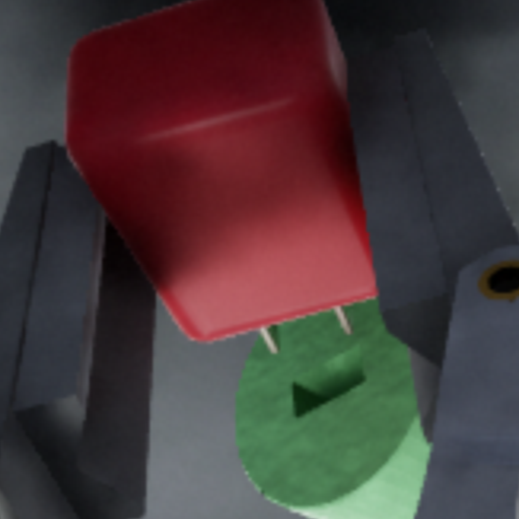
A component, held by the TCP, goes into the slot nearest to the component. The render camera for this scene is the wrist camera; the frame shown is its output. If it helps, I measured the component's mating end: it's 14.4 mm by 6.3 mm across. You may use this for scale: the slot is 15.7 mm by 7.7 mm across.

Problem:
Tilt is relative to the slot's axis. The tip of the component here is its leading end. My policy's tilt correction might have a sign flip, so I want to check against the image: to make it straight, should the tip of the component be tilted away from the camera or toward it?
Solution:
The tip should be tilted toward the camera.
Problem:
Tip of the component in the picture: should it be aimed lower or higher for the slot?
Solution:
higher
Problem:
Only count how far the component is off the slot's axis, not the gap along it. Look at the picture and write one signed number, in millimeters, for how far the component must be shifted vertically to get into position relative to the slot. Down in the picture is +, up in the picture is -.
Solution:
+6.5 mm
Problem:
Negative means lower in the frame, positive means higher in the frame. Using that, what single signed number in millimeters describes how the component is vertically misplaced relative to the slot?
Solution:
+6.5 mm
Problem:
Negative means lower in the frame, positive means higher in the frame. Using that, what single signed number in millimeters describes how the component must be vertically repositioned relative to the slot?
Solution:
-6.5 mm
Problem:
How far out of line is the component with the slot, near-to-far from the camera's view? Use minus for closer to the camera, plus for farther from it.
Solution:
-2.9 mm
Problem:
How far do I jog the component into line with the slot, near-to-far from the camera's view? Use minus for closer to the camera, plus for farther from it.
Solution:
+2.9 mm
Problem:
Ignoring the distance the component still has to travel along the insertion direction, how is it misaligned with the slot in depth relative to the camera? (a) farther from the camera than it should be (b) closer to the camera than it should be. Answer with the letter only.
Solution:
b
